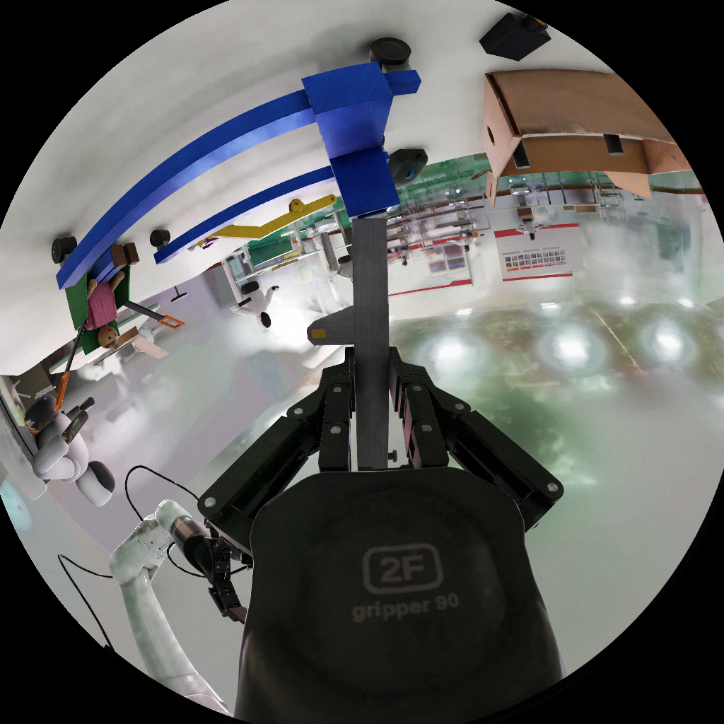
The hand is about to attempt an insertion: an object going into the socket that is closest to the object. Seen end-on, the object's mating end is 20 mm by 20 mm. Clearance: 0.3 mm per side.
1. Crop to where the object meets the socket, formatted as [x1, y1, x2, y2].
[280, 170, 460, 350]
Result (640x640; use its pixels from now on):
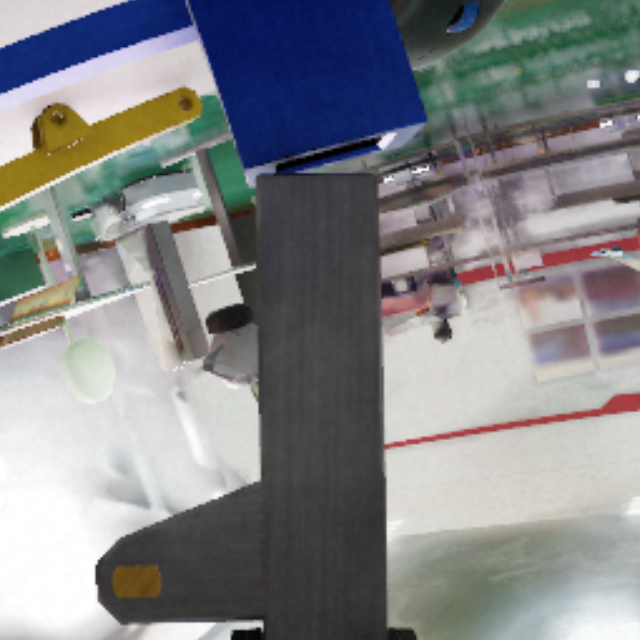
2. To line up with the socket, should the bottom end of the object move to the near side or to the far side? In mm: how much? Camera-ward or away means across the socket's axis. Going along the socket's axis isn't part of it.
Can't tell exactly from this view: somewhere between 5.0 mm to the near side and 13.0 mm to the far side. I'd look again from closer, or from another side.
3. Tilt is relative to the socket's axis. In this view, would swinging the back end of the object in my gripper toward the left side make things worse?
Yes
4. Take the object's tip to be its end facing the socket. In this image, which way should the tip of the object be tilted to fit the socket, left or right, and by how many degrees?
Left, 14 degrees
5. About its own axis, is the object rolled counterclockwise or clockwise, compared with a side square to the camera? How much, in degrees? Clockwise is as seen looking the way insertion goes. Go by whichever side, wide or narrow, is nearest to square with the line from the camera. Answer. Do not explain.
clockwise, 3°
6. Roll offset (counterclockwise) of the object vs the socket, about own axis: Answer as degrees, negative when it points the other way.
-2
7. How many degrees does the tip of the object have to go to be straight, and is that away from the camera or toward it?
16°, toward the camera
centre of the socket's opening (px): [331, 156]
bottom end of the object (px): [314, 191]
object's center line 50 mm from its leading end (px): [320, 472]
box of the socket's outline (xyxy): [274, 133, 394, 177]
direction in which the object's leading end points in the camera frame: [-0.02, -0.98, -0.18]
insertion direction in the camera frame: [-0.29, -0.87, -0.40]
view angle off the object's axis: 70°
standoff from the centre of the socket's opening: 6.4 mm
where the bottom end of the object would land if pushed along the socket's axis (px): [303, 157]
